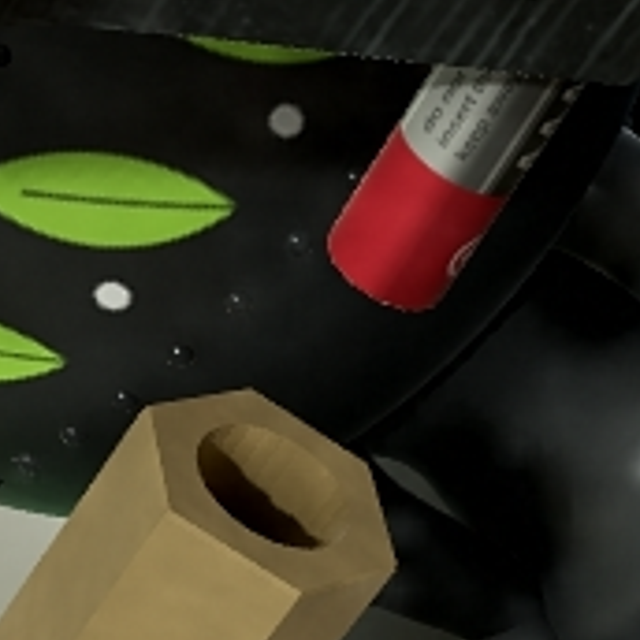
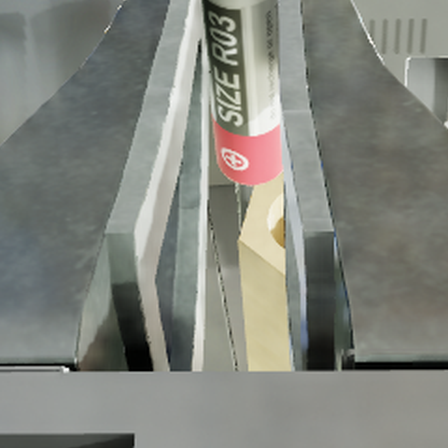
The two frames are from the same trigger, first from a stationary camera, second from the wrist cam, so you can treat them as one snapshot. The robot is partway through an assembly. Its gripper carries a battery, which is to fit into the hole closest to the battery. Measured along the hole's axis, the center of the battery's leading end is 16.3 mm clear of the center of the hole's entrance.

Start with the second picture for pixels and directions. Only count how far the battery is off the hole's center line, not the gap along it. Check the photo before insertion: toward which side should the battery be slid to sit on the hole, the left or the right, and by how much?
The right, 8.5 mm
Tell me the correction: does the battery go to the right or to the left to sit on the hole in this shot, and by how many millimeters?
To the right, 8.5 millimeters
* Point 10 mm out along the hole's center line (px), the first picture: [337, 400]
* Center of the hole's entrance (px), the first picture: [274, 485]
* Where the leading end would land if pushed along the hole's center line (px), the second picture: [256, 224]
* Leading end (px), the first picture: [375, 281]
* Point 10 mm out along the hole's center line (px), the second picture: [312, 181]
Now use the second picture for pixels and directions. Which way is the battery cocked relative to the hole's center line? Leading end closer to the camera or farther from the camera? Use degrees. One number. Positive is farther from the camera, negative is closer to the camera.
+2
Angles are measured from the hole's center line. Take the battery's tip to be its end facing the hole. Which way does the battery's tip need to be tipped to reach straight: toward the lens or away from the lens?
Toward the lens, by 2°.
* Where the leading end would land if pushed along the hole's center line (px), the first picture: [275, 420]
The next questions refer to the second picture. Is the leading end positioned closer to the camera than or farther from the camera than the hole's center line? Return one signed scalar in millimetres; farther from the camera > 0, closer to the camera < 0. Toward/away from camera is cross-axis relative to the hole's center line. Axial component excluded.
-0.7
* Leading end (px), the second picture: [253, 161]
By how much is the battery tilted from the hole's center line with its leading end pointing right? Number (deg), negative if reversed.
0
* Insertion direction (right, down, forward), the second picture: [0.09, 0.58, 0.81]
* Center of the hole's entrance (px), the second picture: [312, 219]
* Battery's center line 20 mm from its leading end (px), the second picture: [247, 77]
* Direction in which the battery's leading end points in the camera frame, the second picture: [0.09, 0.54, 0.84]
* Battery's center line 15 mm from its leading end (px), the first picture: [466, 141]
